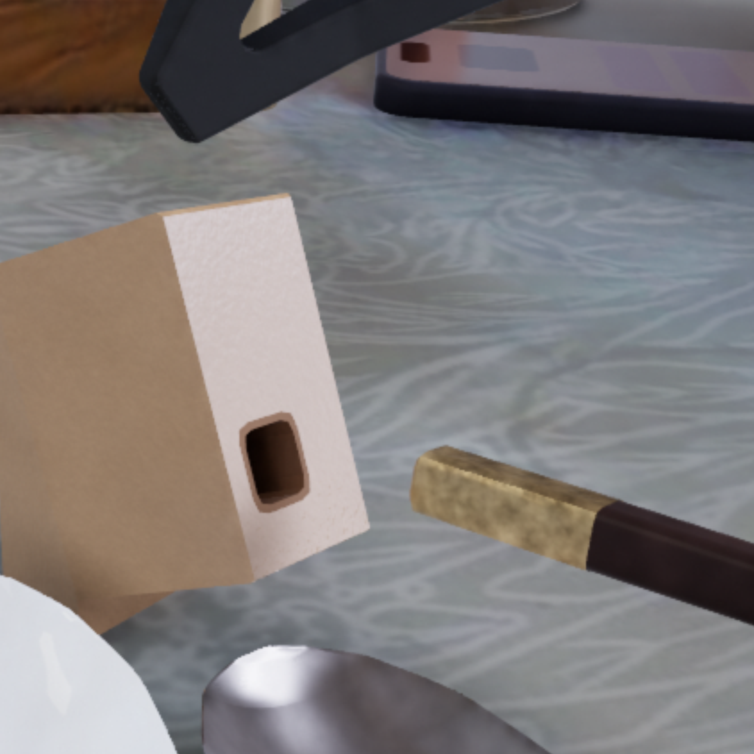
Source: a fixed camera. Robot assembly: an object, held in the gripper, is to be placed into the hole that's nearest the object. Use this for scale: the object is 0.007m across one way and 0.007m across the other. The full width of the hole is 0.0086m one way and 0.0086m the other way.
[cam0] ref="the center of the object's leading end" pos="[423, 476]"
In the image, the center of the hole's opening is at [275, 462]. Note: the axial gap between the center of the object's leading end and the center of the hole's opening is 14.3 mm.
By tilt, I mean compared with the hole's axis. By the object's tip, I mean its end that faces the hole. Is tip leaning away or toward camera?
toward
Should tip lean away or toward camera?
away
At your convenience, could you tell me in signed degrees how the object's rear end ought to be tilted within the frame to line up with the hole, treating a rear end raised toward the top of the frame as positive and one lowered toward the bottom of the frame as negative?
+23°
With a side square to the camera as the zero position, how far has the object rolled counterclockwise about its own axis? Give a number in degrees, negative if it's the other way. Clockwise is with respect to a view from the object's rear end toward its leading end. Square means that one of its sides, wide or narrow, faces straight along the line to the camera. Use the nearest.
20
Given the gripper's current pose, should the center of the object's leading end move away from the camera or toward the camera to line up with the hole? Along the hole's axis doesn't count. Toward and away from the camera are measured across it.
toward
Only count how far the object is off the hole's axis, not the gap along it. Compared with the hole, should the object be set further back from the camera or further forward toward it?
Further forward
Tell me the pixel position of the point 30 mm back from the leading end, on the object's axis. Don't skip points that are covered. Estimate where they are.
[676, 558]
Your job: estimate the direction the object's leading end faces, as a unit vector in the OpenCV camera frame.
[-0.80, -0.30, 0.51]
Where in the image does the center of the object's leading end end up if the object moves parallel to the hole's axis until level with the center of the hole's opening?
[323, 490]
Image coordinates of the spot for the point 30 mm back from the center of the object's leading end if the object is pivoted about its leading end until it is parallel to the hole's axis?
[674, 440]
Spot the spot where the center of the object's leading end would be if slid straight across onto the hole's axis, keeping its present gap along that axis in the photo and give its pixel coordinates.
[377, 445]
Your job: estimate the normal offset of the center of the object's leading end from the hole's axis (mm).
8.6 mm
